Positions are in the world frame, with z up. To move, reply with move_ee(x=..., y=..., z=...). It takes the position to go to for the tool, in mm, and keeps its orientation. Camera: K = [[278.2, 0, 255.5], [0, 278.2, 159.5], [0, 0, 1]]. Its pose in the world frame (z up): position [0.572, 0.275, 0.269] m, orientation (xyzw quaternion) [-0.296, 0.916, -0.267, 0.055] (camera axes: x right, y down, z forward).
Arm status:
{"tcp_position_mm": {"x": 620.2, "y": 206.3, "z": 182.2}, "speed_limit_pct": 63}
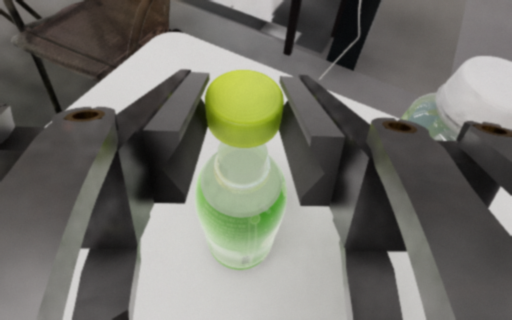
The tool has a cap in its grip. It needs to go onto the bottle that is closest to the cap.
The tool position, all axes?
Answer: {"x": 620.2, "y": 206.3, "z": 182.2}
